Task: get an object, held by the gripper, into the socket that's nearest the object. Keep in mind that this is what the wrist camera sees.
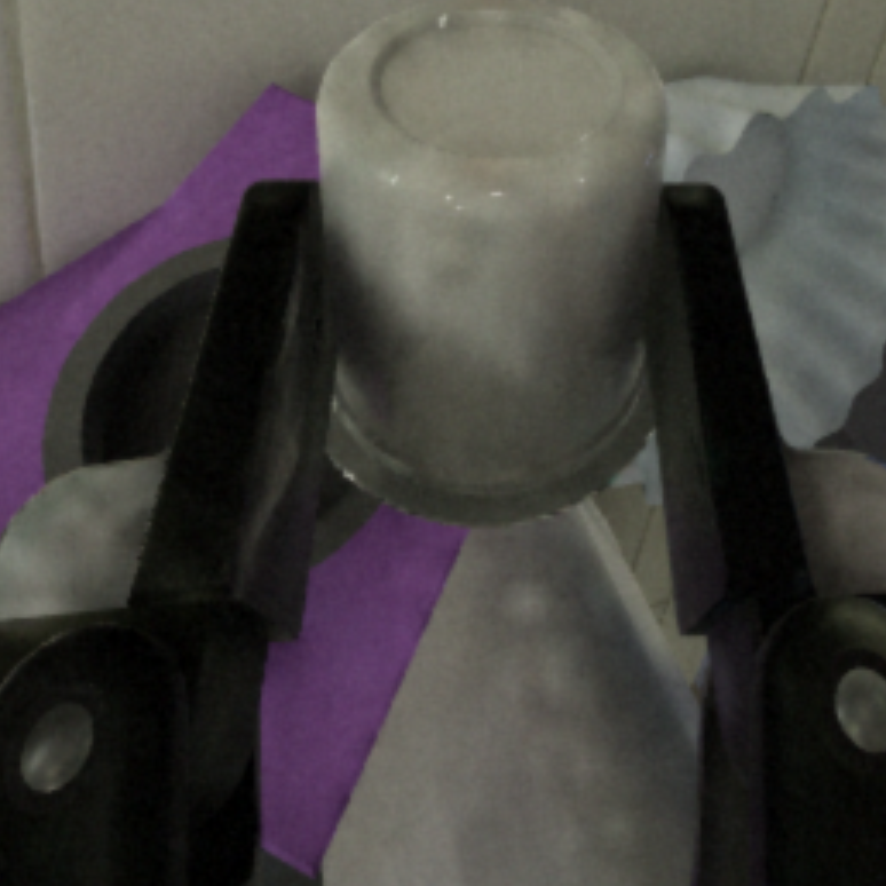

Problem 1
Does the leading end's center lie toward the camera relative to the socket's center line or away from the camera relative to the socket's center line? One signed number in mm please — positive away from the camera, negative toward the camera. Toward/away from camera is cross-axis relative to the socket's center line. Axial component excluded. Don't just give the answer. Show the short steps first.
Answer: Leading end at (489, 341), socket at (243, 393)
Gap along the axis ≈ 38.9 mm
Pushed straight in, it lands at (469, 418)
Its miss has a component of 83.4 px toward the camera
Scale that way ≈ 5.76 px/mm
Offset = 83.4 / 5.76 = 14.5 mm
Final answer: -14.5
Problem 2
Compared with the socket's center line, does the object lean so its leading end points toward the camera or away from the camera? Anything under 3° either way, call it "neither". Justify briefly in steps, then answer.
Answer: Leading end at (489, 341)
30 mm back along its center line: (494, 182)
If it were straight, that would be at (513, 241)
The difference has a component of 67.1 px away from the camera
At about 8.24 px/mm, that's 67.1 / 8.24 = 8.1 mm
Its tail end leans asin(8.1 / 30) = 16° that way, so its leading end points toward the camera
Final answer: Toward
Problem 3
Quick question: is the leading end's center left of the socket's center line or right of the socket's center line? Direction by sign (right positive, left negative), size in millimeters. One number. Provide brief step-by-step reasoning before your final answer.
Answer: Leading end at (489, 341), socket at (243, 393)
Gap along the axis ≈ 38.9 mm
Pushed straight in, it lands at (469, 418)
Its miss has a component of 220.4 px right
Scale that way ≈ 6.0 px/mm
Offset = 220.4 / 6.0 = 36.7 mm
Final answer: 36.7
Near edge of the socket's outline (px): (257, 552)
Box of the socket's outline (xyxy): [81, 259, 391, 559]
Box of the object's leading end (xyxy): [301, 210, 668, 530]
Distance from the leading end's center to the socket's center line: 39.5 mm
